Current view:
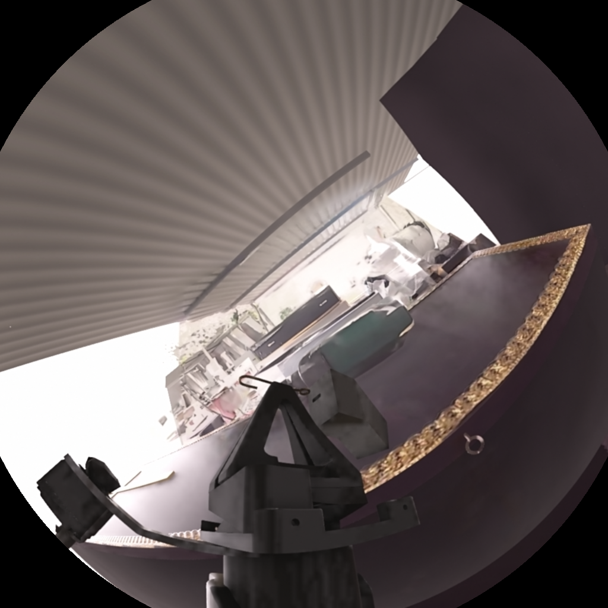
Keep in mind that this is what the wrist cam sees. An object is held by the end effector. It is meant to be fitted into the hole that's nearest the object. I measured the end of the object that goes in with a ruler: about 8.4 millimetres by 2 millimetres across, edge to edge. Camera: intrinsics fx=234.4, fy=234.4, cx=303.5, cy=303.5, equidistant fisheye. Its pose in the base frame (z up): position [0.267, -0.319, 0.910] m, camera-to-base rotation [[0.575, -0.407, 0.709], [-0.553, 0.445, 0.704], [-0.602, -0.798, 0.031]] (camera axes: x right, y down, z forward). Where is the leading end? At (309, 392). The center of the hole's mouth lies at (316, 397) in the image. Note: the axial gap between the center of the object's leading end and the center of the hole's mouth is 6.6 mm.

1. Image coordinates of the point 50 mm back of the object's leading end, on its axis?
(240, 375)
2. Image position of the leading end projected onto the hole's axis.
(309, 395)
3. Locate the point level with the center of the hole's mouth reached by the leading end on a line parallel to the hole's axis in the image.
(317, 395)
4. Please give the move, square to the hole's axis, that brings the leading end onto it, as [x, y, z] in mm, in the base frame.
[-1.6, 0.1, -1.0]
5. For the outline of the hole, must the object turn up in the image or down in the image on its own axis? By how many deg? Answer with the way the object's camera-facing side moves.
Can't tell exactly from this view: somewhere between 34° up and 3° down. A closer look or another angle would help.
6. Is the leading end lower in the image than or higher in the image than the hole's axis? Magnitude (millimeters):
Higher, 1.8 mm
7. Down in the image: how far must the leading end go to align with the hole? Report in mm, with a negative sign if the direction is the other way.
1.8
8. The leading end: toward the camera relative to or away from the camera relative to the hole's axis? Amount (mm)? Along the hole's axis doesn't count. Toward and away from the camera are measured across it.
Away, 0.5 mm
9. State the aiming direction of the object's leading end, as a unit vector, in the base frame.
[0.60, -0.10, -0.79]
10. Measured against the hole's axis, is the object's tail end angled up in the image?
No
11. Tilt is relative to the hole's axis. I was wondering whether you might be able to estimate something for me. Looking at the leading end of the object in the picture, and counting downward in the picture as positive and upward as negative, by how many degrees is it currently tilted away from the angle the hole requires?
-8°
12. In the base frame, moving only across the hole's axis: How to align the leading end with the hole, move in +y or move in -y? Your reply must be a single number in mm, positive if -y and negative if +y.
-0.1
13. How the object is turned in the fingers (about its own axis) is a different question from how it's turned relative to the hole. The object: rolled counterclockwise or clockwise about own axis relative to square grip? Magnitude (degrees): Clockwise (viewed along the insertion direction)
Can't tell exactly from this view: somewhere between 30° clockwise and 7° counterclockwise. A closer look or another angle would help.
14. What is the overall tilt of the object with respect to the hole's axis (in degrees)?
9°
